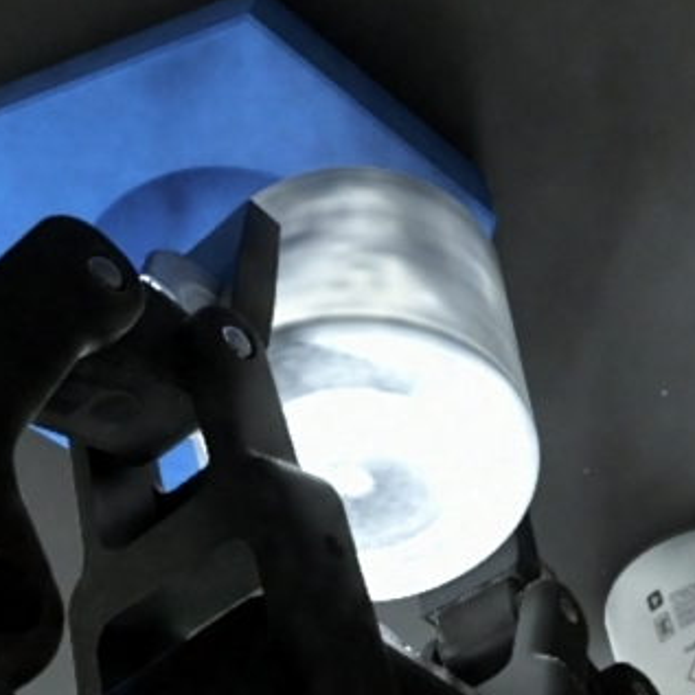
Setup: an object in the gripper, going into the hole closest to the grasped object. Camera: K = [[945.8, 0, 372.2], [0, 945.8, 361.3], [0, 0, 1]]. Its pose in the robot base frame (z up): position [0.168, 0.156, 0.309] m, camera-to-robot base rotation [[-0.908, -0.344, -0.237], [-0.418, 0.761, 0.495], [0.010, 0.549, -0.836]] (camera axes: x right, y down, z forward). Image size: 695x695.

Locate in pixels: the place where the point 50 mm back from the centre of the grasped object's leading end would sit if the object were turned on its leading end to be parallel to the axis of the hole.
[334, 468]
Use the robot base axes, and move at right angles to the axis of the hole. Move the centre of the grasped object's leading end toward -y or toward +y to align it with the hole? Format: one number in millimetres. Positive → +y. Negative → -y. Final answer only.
+13
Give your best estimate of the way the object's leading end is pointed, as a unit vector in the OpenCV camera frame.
[-0.01, -0.59, 0.80]
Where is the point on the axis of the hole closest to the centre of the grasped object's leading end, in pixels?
[215, 316]
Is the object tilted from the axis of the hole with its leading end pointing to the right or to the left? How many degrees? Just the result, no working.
left, 0.8 degrees
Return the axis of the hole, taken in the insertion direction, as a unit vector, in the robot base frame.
[0.00, 0.00, -1.00]
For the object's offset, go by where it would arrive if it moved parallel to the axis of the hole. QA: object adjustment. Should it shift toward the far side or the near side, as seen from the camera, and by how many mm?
Far side, 7 mm
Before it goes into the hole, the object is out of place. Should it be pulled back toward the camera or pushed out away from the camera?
Pushed out
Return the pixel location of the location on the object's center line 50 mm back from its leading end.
[336, 482]
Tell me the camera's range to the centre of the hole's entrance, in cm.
19.2 cm
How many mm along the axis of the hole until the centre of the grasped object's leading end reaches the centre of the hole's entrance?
2 mm
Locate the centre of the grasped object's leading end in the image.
[340, 305]
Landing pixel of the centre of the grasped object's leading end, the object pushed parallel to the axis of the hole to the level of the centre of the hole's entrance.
[340, 298]
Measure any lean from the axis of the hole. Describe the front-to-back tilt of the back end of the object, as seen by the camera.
Leaning away from the camera
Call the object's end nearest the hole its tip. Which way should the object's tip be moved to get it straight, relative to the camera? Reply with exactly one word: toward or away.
away
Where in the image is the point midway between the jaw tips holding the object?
[350, 340]
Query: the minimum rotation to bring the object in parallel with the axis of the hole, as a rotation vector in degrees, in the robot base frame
[3, 2, 0]
